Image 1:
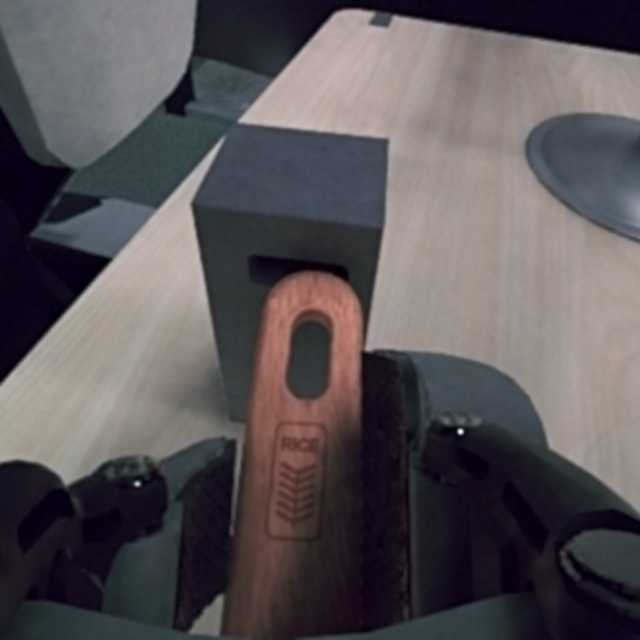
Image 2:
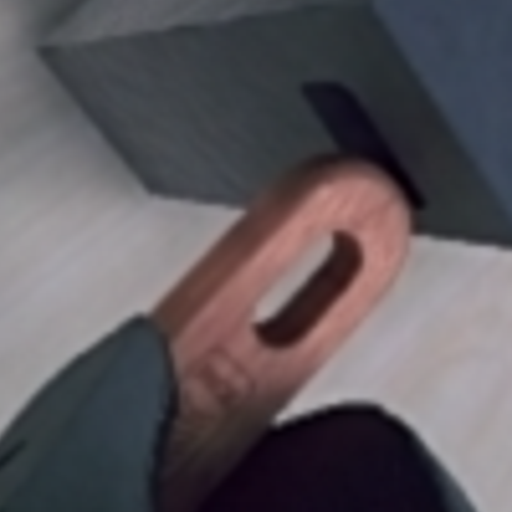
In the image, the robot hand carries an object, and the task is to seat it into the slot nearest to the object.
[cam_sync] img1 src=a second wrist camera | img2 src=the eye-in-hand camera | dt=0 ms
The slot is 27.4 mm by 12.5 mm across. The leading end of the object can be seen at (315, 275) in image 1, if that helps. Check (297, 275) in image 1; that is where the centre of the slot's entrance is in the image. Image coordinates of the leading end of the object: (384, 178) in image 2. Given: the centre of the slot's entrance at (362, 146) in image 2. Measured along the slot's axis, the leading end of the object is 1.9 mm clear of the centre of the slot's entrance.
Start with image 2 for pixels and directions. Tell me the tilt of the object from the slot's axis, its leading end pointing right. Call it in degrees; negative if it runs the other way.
6
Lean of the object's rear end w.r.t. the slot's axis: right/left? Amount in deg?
Left, 6°
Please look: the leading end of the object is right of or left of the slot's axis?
Right
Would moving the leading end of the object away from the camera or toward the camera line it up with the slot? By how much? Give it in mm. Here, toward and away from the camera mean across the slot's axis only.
0 mm
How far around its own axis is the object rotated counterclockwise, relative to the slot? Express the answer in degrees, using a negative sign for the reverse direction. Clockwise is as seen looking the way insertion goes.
-2
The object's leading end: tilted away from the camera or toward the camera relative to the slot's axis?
Toward
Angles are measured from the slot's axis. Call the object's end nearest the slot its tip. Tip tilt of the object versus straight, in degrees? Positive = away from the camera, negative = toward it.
-17°
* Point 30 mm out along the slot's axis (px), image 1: (274, 380)
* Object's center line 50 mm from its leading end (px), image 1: (298, 507)
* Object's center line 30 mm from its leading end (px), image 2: (250, 322)
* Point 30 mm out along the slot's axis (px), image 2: (249, 293)
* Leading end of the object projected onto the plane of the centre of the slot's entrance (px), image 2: (391, 169)
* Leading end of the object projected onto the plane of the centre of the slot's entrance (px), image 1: (316, 269)
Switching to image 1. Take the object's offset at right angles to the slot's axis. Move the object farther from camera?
Yes
